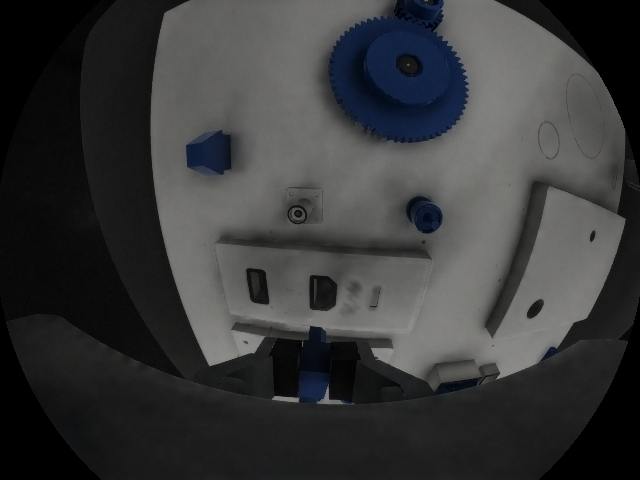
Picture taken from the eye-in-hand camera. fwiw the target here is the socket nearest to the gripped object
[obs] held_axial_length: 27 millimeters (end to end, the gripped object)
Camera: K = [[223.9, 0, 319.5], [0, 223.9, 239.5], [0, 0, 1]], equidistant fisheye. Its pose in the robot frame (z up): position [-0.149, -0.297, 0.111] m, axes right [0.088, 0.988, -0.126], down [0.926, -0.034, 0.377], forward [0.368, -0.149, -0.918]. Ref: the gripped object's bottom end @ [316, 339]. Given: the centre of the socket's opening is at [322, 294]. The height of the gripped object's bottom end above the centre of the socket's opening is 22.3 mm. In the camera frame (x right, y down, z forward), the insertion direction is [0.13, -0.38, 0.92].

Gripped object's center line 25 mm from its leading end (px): [313, 382]
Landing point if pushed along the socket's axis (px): [321, 310]
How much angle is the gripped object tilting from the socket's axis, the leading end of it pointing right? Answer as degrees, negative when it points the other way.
-5
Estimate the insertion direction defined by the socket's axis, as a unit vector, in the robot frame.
[0.00, 0.00, -1.00]
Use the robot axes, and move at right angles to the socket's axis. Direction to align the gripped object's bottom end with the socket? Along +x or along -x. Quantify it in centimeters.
-x, 1.16 cm
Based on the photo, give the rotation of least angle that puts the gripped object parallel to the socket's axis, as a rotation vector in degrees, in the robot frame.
[5, 1, 0]
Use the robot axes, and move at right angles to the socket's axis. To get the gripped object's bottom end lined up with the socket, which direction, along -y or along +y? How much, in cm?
+y, 0.15 cm
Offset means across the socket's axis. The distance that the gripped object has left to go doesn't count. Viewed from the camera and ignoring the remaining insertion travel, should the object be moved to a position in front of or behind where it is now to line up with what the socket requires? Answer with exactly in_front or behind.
in_front
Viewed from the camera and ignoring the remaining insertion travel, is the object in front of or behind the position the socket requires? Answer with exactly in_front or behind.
behind
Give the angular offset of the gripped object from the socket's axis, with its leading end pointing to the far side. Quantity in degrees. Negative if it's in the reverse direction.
2
